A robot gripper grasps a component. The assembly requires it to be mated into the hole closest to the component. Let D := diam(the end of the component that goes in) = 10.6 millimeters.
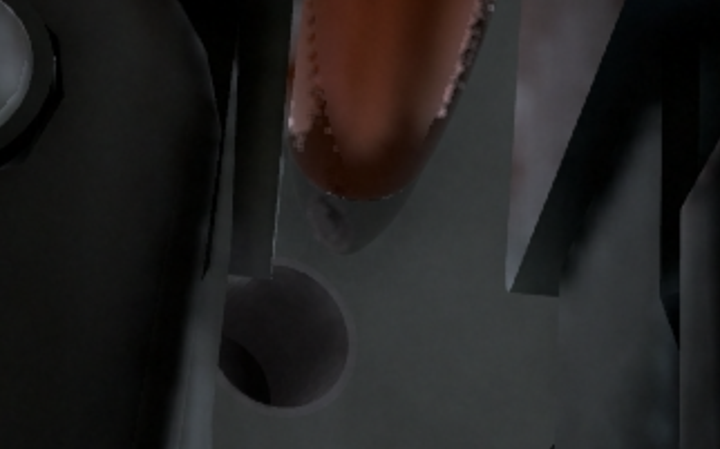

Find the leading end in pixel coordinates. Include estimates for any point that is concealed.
[341, 235]
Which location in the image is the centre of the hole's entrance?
[279, 335]
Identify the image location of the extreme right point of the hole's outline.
[349, 346]
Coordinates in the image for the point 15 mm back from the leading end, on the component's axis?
[360, 137]
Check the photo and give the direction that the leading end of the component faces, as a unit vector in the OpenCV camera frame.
[-0.15, 0.46, 0.88]
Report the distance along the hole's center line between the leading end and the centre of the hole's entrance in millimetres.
8.6 mm
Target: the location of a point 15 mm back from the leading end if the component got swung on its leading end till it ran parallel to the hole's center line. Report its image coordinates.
[428, 157]
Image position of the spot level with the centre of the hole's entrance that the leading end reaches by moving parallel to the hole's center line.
[298, 273]
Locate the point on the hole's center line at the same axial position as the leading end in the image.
[322, 299]
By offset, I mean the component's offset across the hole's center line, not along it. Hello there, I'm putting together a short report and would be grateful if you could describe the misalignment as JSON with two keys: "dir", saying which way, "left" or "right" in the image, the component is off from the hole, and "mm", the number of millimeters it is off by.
{"dir": "right", "mm": 1.3}
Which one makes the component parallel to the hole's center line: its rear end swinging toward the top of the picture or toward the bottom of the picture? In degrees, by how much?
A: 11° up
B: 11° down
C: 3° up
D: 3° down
D
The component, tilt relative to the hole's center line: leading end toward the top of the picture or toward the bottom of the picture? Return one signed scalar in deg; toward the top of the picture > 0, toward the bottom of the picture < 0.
-3
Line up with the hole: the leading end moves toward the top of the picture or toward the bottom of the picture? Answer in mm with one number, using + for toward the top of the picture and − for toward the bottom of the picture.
-5.5
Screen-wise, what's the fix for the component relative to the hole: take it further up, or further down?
Take it further down on the screen.
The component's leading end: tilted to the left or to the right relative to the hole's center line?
Right
